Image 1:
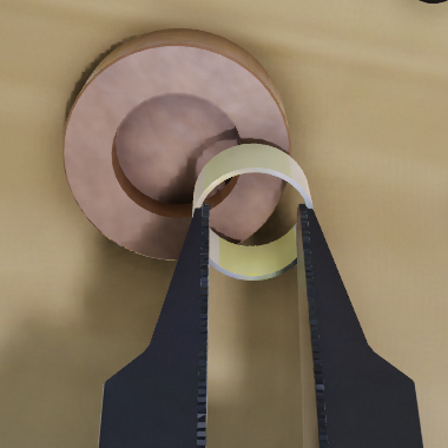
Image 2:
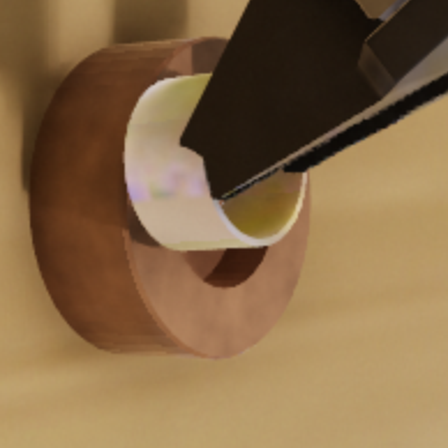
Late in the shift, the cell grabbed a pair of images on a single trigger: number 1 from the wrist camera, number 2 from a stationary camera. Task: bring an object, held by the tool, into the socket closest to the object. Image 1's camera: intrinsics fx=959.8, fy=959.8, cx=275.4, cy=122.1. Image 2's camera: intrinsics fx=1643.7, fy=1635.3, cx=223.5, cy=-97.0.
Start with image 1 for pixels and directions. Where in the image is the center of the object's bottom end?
(251, 198)

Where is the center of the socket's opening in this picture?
(177, 156)

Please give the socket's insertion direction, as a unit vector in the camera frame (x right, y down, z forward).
[-0.05, -0.27, 0.96]

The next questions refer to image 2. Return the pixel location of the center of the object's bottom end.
(179, 163)

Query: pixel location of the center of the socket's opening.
(225, 194)

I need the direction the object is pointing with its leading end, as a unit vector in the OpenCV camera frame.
[-0.80, 0.17, 0.58]

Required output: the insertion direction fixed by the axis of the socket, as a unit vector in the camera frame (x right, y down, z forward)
[-0.81, 0.12, 0.57]

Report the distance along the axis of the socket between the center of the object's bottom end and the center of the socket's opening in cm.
0.3 cm

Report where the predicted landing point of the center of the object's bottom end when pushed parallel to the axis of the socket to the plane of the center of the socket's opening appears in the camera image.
(156, 164)

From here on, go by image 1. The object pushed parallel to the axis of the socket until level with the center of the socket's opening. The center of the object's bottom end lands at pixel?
(251, 191)

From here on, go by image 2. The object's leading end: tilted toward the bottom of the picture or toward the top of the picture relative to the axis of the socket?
Down

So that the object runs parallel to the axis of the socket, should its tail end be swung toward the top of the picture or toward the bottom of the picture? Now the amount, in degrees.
3 degrees down

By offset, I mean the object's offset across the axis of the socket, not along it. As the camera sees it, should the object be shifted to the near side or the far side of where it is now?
the far side
